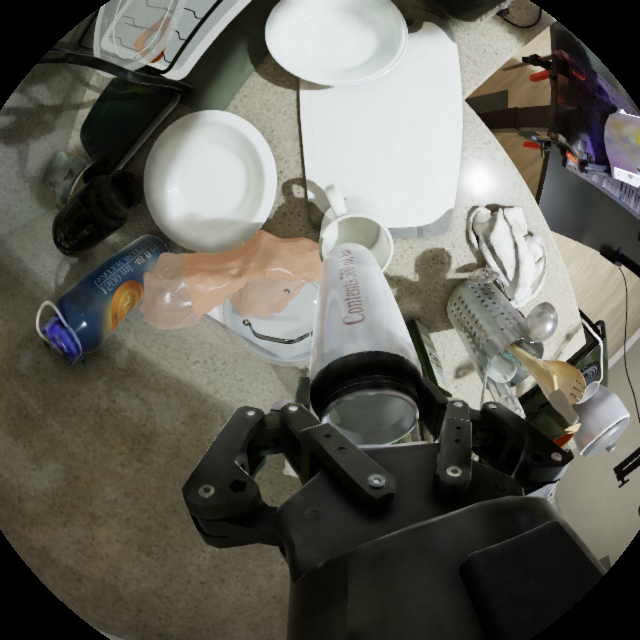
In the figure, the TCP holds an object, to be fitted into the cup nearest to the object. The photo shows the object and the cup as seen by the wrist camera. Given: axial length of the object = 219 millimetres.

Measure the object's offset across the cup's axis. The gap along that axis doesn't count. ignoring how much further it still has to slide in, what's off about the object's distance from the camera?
it's too far

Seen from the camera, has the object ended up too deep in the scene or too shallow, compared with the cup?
Too deep

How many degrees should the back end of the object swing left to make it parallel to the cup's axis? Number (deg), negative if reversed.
1.0

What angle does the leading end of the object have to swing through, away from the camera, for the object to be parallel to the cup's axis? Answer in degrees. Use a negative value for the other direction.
-3.7

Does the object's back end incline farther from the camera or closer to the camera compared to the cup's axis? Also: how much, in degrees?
Closer, 3.7°

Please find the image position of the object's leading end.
(349, 270)

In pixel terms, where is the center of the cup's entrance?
(356, 250)

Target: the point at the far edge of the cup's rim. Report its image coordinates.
(360, 280)

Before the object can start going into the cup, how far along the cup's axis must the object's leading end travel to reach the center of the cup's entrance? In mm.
Hard to tell from this far: about 0 to 29 mm. A closer look would help.

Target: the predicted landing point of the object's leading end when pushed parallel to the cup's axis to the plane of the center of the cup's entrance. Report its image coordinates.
(349, 265)

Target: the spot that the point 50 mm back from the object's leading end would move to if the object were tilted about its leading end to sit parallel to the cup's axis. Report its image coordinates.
(351, 290)
